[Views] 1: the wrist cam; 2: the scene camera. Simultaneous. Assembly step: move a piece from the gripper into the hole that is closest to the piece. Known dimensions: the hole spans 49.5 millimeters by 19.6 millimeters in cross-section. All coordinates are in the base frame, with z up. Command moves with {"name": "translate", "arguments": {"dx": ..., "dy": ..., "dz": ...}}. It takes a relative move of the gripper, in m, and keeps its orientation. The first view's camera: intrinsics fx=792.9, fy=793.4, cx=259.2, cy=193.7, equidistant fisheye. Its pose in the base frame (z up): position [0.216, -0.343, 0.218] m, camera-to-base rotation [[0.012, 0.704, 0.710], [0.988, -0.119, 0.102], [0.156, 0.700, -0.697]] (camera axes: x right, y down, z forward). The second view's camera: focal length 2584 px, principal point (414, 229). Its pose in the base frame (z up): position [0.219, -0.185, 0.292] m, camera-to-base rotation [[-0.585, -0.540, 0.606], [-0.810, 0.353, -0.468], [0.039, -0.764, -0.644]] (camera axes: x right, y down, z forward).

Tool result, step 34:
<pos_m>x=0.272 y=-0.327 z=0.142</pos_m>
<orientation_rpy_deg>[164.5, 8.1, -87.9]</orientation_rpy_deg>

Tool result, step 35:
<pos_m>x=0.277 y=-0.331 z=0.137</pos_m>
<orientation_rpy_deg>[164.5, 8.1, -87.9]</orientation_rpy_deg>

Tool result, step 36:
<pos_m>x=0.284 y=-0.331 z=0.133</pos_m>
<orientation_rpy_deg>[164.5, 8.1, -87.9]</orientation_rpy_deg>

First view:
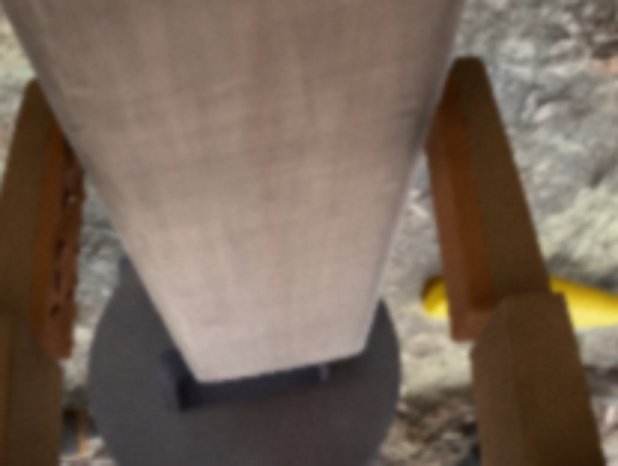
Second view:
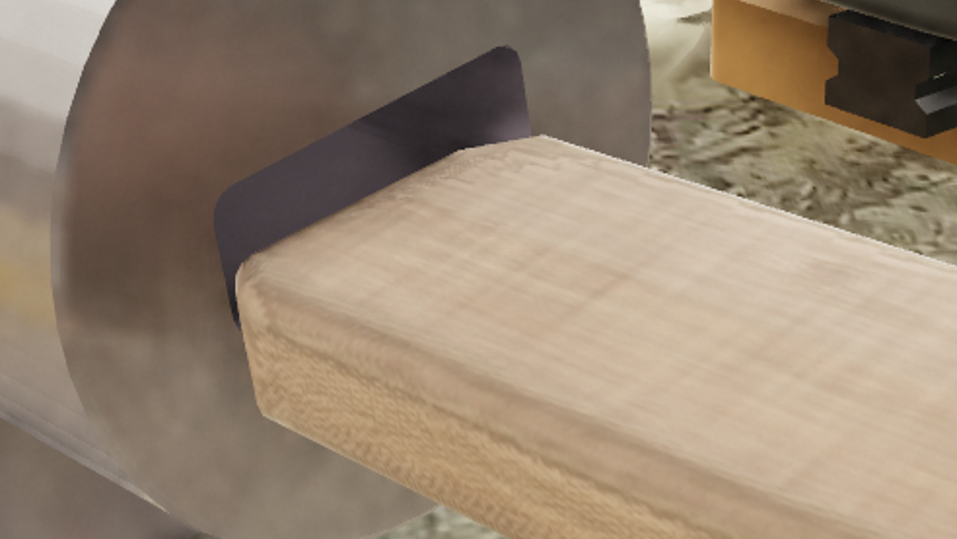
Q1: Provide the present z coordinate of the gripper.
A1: 0.133 m
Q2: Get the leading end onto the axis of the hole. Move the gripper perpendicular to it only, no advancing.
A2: {"name": "translate", "arguments": {"dx": 0.002, "dy": -0.011, "dz": 0.001}}
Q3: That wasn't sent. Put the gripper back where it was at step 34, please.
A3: {"name": "translate", "arguments": {"dx": -0.012, "dy": 0.004, "dz": 0.009}}
